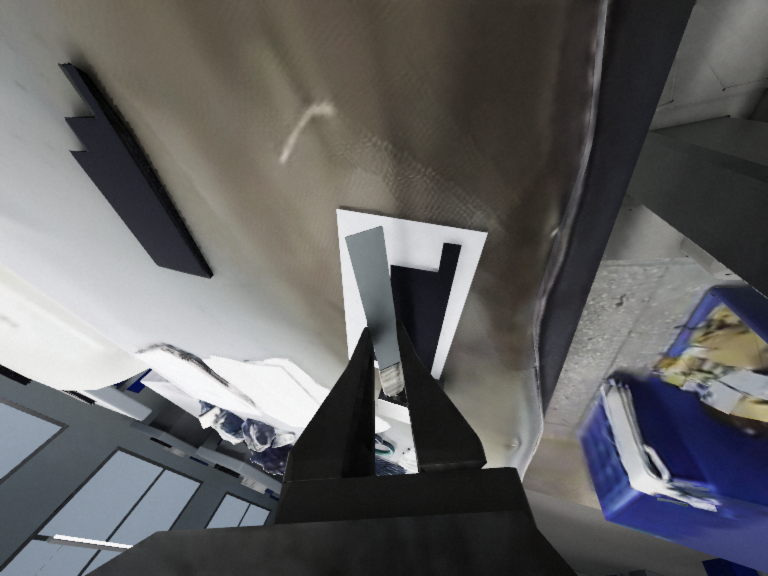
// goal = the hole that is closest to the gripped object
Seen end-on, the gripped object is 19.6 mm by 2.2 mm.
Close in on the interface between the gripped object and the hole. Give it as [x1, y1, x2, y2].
[340, 330, 440, 430]
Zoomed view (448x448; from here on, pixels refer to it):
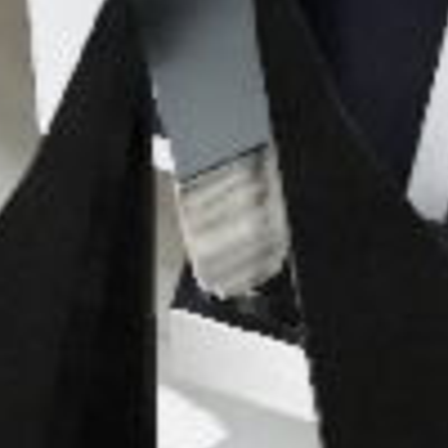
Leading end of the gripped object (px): [250, 283]
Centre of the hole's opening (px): [259, 305]
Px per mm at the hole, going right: 5.2
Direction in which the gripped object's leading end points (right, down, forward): [0.12, 0.75, 0.65]
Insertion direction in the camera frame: [0.01, 0.75, 0.66]
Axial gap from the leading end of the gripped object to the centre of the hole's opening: 9 mm
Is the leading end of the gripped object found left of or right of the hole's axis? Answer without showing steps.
Left
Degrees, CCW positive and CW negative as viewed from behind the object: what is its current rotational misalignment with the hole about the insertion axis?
40°
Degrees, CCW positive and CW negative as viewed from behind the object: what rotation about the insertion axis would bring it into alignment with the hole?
-40°
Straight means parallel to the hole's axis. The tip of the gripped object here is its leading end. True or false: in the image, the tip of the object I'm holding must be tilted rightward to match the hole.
False
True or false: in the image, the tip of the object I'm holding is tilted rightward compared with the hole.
True
